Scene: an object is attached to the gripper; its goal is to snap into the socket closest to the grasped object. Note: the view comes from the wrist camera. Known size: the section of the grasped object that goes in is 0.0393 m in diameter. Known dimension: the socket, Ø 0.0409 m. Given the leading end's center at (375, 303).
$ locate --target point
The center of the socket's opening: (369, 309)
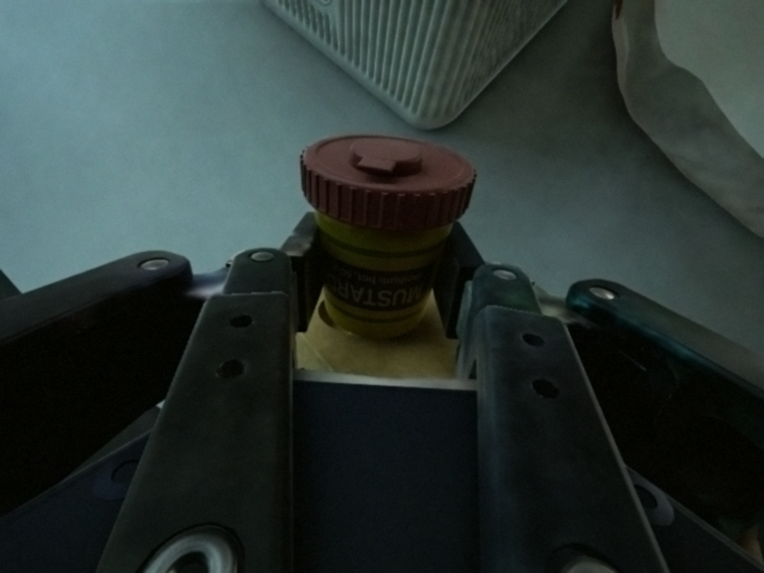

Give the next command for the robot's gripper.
Swing the object's back end 15 degrees away from the camera, pivoting on its leading end. Move the object 2 mm left and 6 mm away from the camera. Then guide it straight in.
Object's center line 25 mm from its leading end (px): (380, 246)
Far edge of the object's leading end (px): (377, 273)
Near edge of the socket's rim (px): (367, 336)
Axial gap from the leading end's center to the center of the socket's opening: 6 mm
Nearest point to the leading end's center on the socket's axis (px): (370, 295)
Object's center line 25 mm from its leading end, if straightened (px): (379, 239)
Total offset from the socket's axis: 7 mm
